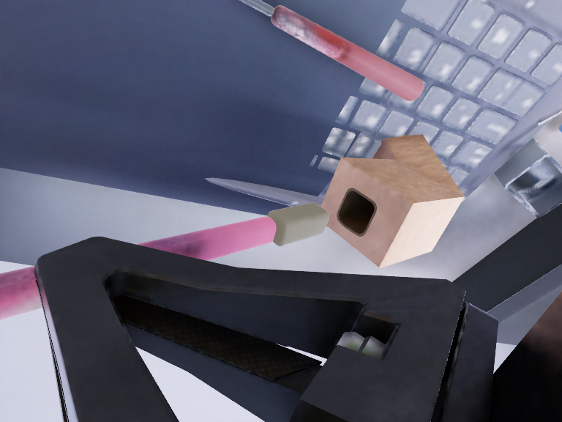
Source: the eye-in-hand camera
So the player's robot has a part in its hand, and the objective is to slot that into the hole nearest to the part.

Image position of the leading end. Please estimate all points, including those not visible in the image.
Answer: (318, 218)
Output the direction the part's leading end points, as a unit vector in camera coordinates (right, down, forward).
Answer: [0.72, -0.16, 0.68]
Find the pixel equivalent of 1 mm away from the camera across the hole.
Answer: 1.9
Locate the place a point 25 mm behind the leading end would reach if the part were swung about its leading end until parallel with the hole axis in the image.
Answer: (267, 224)
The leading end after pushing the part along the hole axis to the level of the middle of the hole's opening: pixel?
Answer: (361, 212)
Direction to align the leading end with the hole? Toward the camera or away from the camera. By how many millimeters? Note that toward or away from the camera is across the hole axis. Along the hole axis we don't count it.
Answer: 3 mm away
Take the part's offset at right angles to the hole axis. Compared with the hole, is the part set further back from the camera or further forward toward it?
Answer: Further forward
